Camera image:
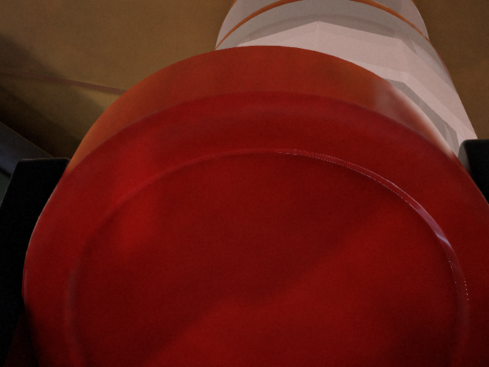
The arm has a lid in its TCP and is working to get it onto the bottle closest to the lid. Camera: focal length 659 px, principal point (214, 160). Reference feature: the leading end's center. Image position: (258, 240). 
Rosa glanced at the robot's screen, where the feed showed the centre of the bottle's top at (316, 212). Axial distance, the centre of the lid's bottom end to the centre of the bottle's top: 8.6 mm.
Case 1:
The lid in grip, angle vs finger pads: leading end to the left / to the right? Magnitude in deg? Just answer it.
2.5 degrees left
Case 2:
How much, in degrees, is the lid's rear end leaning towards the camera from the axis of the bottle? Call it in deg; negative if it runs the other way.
3.1
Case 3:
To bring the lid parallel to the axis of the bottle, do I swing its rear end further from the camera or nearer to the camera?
further
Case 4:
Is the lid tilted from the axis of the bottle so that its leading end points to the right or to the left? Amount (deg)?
6.6 degrees left
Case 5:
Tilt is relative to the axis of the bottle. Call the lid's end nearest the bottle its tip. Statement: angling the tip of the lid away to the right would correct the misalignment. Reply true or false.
true
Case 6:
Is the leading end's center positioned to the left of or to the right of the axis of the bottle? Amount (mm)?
7.5 mm left
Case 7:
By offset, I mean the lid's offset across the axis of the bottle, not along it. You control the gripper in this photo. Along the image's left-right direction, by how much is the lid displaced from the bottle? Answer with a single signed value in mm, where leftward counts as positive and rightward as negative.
+7.5 mm
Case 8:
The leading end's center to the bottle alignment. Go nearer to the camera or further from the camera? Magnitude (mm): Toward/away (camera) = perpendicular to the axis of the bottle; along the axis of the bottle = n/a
0.5 mm nearer
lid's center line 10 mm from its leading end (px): (260, 282)
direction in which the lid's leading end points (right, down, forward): [0.05, -0.41, 0.91]
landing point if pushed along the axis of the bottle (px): (265, 208)
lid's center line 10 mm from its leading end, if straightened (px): (250, 285)
